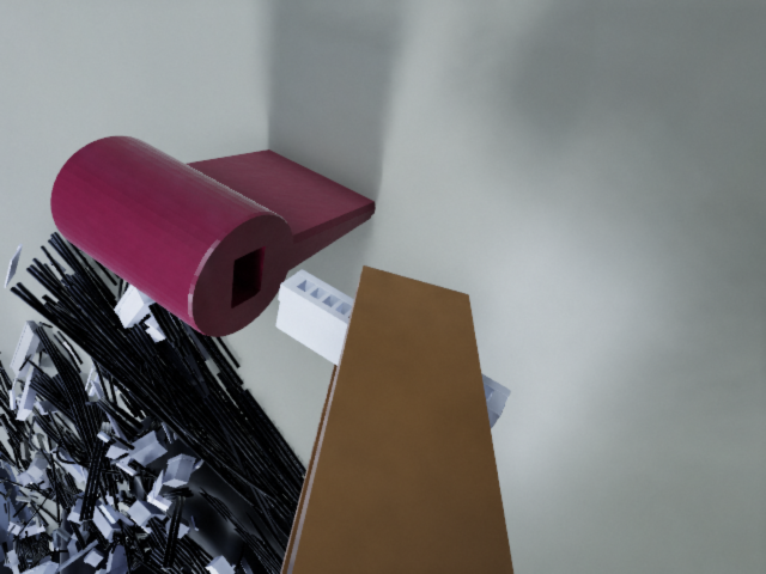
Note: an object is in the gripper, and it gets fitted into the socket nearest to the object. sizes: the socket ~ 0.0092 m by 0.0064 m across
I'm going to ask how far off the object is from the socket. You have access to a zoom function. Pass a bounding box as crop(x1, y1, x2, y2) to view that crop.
crop(170, 190, 400, 420)
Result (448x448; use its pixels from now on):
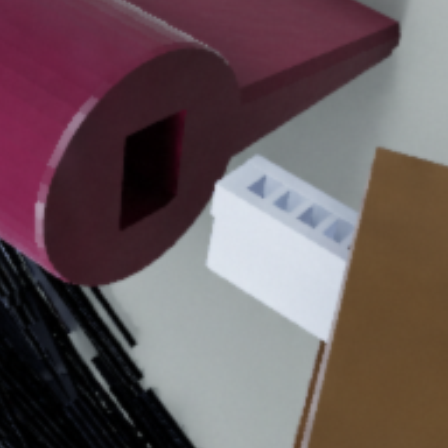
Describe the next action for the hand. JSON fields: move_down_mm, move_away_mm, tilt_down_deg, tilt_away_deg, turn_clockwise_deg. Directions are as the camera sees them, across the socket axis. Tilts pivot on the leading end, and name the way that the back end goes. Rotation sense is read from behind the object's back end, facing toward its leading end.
{"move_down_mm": 0.5, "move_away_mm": 4.8, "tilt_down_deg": 0, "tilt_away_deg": -3, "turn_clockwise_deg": 1}
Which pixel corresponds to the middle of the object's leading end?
(228, 208)
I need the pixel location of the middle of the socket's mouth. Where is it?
(152, 170)
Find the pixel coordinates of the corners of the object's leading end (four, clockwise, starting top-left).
(213, 181), (257, 152), (242, 232), (199, 264)
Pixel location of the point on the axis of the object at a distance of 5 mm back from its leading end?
(286, 243)
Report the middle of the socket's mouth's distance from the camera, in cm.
7.2 cm
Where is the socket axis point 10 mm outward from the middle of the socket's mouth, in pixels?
(251, 231)
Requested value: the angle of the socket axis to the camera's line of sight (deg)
58°
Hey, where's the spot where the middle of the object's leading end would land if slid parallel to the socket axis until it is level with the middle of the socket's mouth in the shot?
(125, 145)
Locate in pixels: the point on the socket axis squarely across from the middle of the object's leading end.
(249, 230)
